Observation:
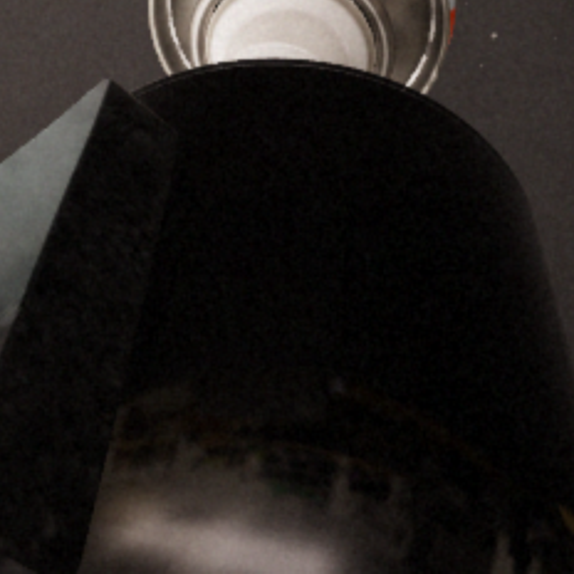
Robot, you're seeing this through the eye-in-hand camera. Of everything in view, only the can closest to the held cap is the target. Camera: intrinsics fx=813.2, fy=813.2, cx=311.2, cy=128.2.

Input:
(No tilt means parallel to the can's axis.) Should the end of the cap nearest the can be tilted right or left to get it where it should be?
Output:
right

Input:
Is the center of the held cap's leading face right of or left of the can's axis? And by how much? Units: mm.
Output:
5.5 mm right

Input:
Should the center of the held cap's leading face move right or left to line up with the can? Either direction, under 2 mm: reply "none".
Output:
left
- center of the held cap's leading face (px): (284, 280)
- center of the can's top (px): (278, 99)
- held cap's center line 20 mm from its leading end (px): (268, 444)
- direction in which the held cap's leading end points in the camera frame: [0.04, -0.54, 0.84]
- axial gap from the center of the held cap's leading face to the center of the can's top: 35.3 mm
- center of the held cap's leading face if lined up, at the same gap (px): (233, 270)
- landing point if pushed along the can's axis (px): (316, 107)
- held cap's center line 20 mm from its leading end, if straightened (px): (254, 444)
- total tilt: 3°
